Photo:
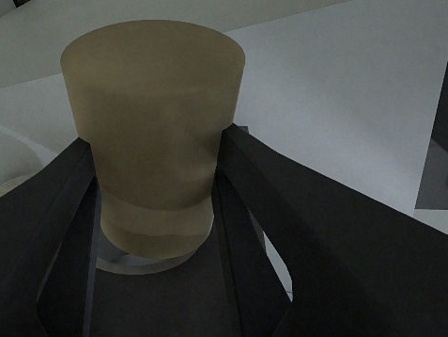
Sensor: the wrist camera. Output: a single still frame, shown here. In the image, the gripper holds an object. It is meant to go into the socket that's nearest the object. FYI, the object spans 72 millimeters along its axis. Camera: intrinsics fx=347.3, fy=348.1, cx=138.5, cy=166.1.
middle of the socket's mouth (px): [134, 230]
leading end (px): [155, 220]
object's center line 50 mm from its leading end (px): [154, 121]
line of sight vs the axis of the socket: 44 deg
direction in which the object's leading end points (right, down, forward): [0.04, 0.67, 0.75]
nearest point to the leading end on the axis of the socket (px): [133, 212]
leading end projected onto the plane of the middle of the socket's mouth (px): [156, 237]

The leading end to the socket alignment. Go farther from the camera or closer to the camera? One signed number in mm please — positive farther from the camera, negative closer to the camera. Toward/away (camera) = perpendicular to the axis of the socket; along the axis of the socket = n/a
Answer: 4.7

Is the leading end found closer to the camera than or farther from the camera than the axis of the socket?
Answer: closer

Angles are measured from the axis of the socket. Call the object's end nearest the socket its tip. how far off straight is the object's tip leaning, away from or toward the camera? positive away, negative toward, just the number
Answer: +13°

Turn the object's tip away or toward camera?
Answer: toward
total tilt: 13 deg
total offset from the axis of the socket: 9.7 mm
